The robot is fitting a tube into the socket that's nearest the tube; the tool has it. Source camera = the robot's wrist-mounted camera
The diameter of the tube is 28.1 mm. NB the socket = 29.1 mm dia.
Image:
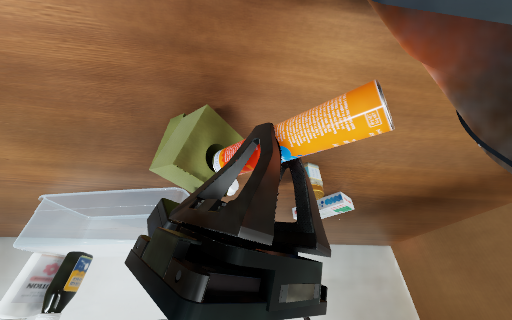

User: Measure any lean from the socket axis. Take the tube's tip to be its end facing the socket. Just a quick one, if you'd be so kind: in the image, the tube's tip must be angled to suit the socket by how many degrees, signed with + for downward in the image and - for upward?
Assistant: -7.3°
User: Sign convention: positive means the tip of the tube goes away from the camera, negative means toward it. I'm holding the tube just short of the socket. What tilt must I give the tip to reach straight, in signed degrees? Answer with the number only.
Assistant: 1.5
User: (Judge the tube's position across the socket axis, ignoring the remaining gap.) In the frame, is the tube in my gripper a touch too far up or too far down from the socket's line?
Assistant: down
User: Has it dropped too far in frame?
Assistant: Yes
